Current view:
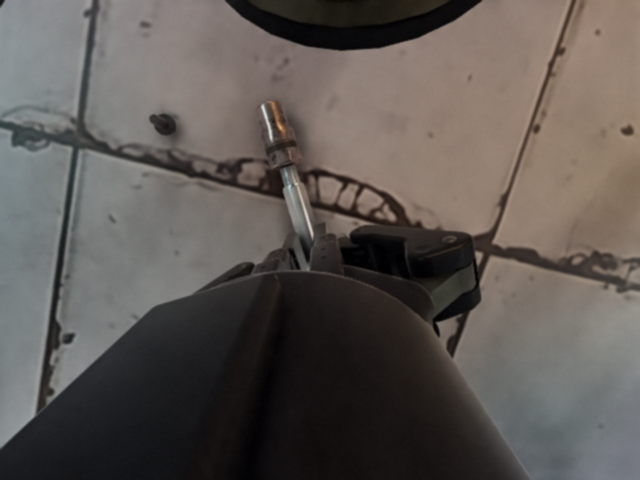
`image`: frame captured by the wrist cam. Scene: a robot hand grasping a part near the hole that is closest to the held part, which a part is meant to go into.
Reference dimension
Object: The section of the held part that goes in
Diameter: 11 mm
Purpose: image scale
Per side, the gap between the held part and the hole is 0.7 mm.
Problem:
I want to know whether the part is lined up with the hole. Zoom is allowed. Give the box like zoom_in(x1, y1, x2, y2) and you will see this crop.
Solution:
zoom_in(240, 130, 340, 230)
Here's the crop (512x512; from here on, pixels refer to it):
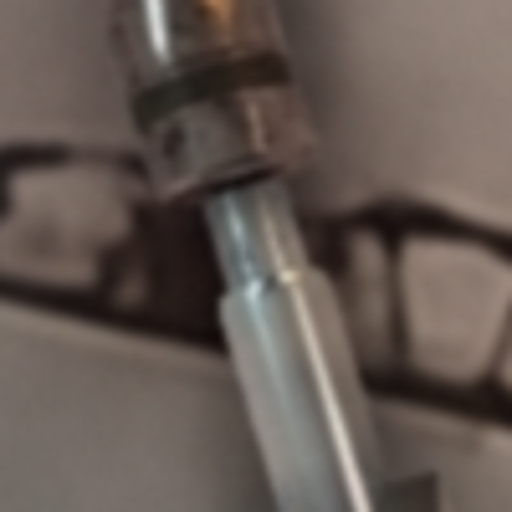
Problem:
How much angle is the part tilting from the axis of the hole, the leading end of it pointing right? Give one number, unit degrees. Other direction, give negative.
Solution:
1
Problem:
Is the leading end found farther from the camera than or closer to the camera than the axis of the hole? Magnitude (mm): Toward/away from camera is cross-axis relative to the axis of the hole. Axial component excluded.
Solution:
Hard to tell from this view: probably between 2.0 mm closer and 16.0 mm farther. A closer look or another angle would help.
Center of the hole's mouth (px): (240, 181)
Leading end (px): (244, 197)
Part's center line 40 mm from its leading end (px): (333, 489)
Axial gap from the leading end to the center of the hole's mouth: 1.7 mm
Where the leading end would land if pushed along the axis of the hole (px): (240, 184)
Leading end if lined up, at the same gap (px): (244, 194)
